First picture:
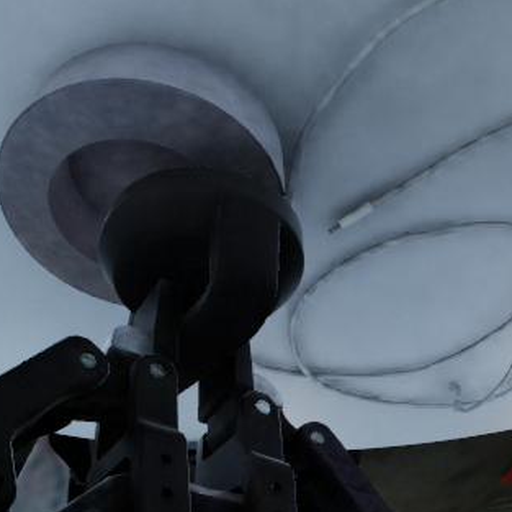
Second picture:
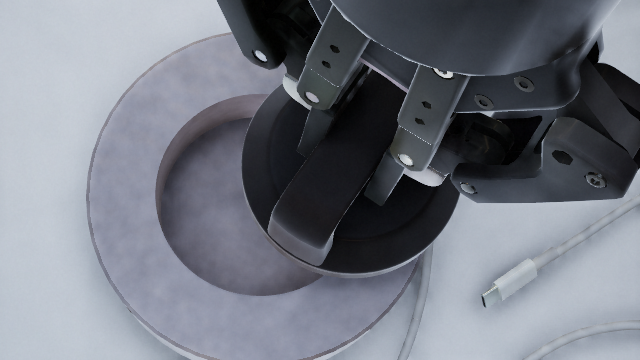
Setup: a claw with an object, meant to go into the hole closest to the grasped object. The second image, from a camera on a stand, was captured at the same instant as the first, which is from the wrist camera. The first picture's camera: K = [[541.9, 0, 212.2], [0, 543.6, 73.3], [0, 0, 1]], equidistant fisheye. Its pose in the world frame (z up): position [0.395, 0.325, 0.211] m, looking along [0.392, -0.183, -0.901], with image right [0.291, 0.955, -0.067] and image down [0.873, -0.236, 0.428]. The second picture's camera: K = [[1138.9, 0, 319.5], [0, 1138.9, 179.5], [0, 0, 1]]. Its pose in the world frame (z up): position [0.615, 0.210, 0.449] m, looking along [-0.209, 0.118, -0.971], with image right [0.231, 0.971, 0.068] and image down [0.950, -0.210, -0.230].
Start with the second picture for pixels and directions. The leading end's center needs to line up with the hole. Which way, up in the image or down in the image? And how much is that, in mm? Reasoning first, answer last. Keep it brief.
Leading end at (350, 172), hole at (261, 192)
Gap along the axis ≈ 21.2 mm
Pushed straight in, it lands at (345, 185)
Its miss has a component of 8.1 px up in the image
Scale that way ≈ 2.62 px/mm
Offset = 8.1 / 2.62 = 3.1 mm
=> Down, 3.1 mm

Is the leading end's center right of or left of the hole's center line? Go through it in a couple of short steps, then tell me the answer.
Leading end at (350, 172), hole at (261, 192)
Gap along the axis ≈ 21.2 mm
Pushed straight in, it lands at (345, 185)
Its miss has a component of 84.0 px right
Scale that way ≈ 2.68 px/mm
Offset = 84.0 / 2.68 = 31.3 mm
=> Right

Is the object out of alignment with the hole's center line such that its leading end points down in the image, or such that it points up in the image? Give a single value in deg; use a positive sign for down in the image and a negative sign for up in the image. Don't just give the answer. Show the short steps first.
Leading end at (350, 172)
50 mm back along its center line: (364, 136)
If it were straight, that would be at (365, 134)
The difference has a component of 2.3 px down in the image
At about 3.08 px/mm, that's 2.3 / 3.08 = 0.7 mm
Its rear end leans asin(0.7 / 50) = 1° that way, so its leading end points up in the image
=> -1

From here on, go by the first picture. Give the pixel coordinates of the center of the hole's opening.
(134, 214)

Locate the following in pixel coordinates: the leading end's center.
(202, 243)

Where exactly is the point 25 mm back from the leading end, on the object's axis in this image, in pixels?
(196, 292)

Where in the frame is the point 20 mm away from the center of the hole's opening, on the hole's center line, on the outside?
(125, 245)

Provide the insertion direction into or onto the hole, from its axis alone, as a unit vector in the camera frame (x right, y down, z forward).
[0.07, -0.43, 0.90]

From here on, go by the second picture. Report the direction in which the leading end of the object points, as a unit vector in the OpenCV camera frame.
[-0.06, 0.22, 0.97]

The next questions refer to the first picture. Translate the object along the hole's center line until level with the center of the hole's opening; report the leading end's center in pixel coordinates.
(206, 209)
